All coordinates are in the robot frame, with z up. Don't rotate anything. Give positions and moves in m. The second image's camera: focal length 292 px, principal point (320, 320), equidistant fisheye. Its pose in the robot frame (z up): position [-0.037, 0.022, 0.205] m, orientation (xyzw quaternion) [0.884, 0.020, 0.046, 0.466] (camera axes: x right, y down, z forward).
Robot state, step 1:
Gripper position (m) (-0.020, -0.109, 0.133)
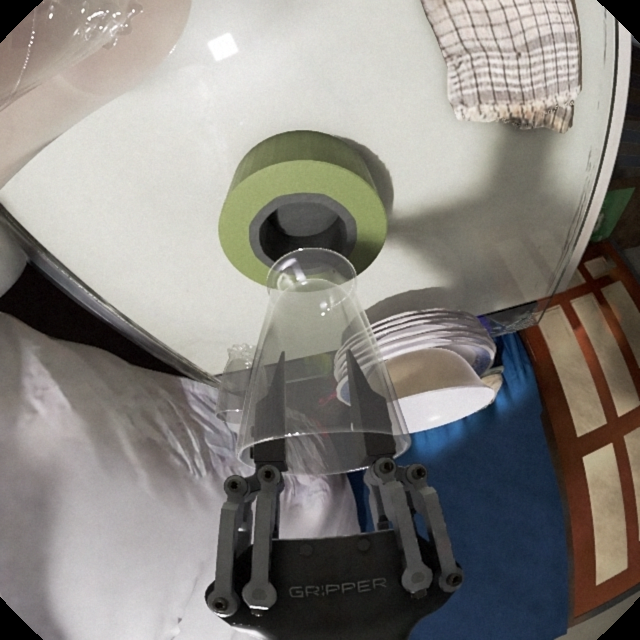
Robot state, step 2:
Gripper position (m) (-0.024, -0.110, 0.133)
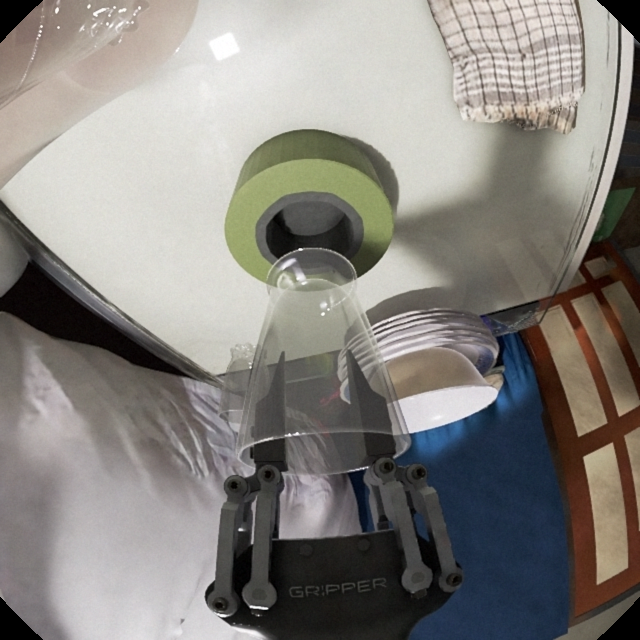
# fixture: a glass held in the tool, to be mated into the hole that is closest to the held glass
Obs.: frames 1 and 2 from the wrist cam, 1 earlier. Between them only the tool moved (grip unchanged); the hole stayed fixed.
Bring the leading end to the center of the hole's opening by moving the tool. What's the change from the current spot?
(-0.001, 0.011, -0.031)
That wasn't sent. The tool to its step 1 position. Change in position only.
(0.004, 0.001, 0.000)
